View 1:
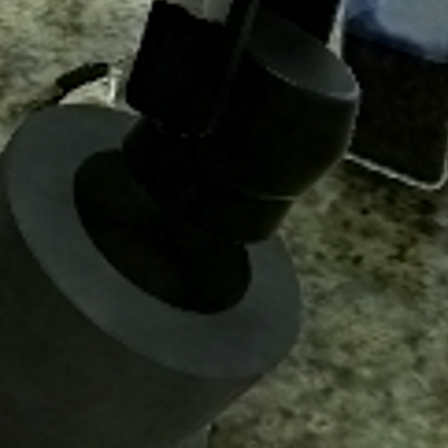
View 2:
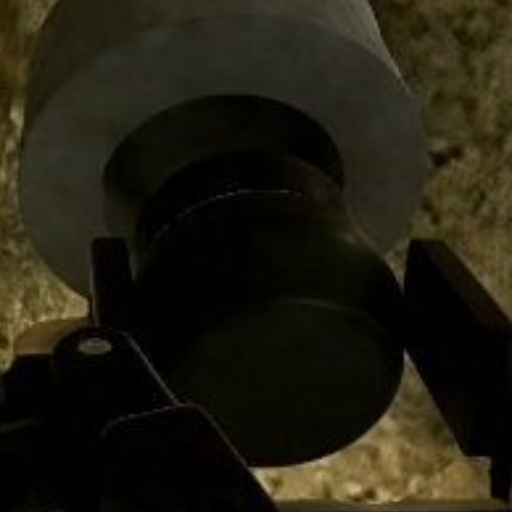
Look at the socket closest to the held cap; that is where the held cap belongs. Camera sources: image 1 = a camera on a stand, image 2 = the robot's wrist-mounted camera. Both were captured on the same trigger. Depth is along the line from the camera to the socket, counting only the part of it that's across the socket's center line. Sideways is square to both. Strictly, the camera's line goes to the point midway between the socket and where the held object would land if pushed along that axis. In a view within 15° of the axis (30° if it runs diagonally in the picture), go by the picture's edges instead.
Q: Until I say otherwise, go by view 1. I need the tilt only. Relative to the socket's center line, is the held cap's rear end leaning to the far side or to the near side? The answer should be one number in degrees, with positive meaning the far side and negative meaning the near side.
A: 1

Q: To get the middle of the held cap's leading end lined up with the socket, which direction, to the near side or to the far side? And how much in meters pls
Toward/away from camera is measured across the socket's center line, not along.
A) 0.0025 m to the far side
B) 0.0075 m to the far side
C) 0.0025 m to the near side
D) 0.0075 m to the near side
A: C

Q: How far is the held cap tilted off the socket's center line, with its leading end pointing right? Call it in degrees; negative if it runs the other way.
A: 6

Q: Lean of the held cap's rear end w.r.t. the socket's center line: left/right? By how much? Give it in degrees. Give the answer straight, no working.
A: 6° left
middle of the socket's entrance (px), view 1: (165, 226)
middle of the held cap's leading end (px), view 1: (203, 179)
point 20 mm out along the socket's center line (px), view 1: (208, 176)
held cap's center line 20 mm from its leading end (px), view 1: (241, 119)
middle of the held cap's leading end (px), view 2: (242, 242)
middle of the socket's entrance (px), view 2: (221, 195)
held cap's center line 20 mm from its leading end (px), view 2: (257, 304)
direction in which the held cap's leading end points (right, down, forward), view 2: [-0.02, -0.50, 0.86]
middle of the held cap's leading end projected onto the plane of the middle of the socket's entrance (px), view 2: (231, 192)
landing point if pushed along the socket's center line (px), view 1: (167, 222)

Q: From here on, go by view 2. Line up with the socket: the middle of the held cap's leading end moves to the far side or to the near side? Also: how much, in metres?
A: 0.0004 m to the far side

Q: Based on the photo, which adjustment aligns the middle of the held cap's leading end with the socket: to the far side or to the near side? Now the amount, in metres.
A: 0.0004 m to the far side
